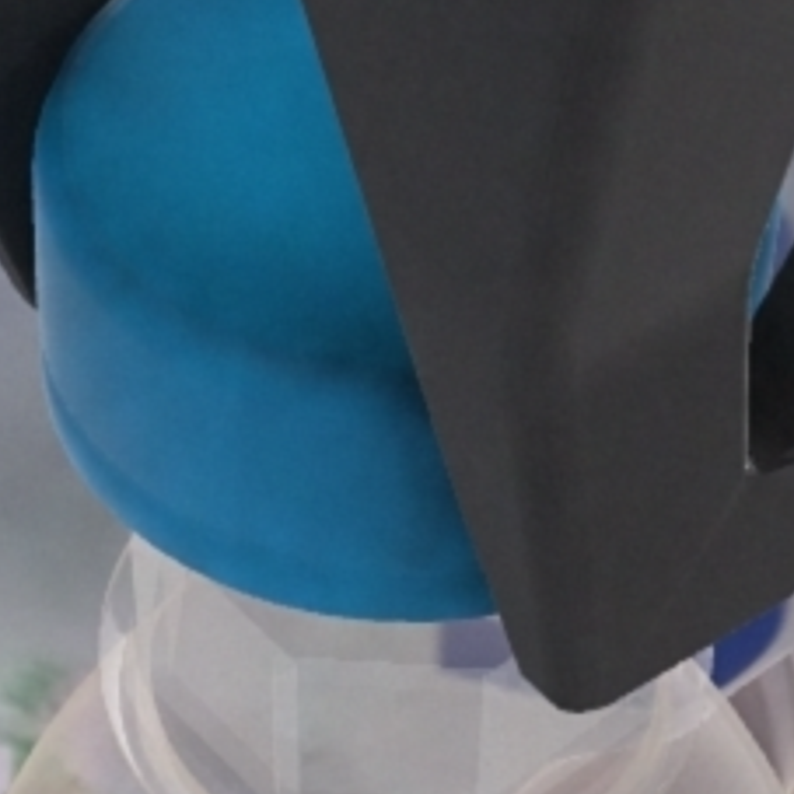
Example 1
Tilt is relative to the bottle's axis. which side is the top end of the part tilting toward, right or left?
right

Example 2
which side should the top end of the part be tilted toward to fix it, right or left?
left

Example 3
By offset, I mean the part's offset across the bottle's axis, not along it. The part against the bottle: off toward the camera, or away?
away

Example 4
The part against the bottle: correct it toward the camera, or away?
toward the camera

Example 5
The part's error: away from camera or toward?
Away from the camera.

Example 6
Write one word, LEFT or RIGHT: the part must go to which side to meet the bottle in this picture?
RIGHT

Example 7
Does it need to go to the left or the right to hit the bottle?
right

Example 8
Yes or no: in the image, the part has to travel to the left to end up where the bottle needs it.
No
